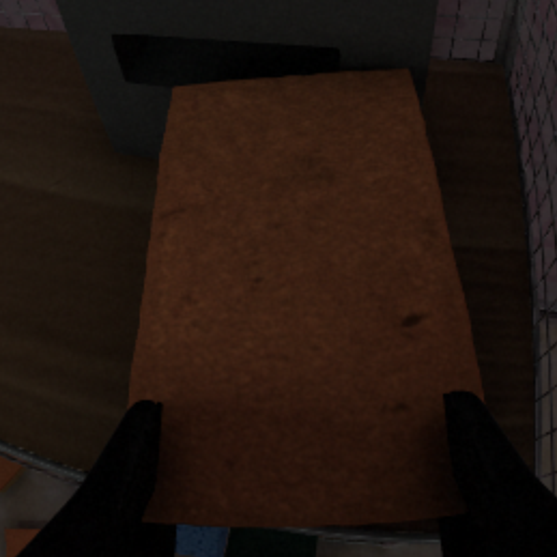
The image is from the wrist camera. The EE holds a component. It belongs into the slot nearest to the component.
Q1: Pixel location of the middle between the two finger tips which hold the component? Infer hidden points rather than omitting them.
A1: (302, 397)
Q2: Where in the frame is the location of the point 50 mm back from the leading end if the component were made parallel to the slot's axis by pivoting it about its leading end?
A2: (255, 246)
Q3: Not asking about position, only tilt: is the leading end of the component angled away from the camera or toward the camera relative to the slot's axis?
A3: away
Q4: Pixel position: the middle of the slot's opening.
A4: (222, 68)
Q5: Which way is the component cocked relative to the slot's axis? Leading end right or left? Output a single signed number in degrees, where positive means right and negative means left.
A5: -11
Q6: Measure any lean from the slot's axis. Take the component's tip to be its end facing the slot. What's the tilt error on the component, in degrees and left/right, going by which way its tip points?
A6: 11° left
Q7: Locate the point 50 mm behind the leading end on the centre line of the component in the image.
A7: (297, 246)
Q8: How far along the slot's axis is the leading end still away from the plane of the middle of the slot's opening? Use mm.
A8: 7 mm
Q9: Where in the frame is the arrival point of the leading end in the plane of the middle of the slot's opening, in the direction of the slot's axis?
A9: (295, 77)
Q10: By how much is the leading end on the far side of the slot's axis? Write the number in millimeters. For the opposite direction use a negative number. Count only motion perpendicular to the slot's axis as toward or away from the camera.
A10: -6
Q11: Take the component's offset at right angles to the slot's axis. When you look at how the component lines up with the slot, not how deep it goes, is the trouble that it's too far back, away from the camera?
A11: No
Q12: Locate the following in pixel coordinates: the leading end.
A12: (291, 94)
